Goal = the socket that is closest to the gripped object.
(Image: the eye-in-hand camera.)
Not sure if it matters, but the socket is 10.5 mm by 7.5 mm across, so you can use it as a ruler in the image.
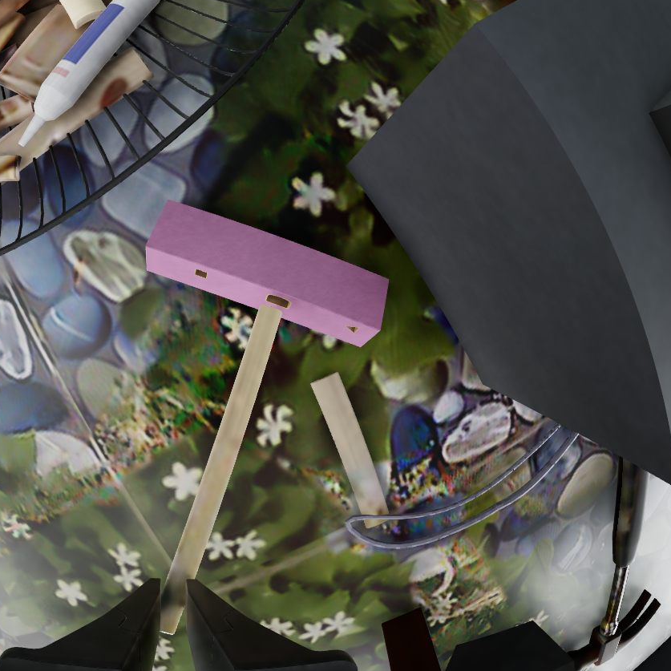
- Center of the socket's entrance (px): [278, 301]
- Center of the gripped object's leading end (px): [271, 308]
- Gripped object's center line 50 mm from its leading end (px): [236, 419]
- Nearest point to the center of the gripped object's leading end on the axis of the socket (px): [273, 316]
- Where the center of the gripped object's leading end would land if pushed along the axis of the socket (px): [275, 293]
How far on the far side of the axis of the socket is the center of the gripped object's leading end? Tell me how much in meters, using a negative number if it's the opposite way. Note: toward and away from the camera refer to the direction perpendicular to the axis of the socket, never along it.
-0.0061
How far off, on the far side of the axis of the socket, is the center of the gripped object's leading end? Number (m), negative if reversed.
-0.0061
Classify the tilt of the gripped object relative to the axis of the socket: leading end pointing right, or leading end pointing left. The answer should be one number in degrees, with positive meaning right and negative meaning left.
-0.3
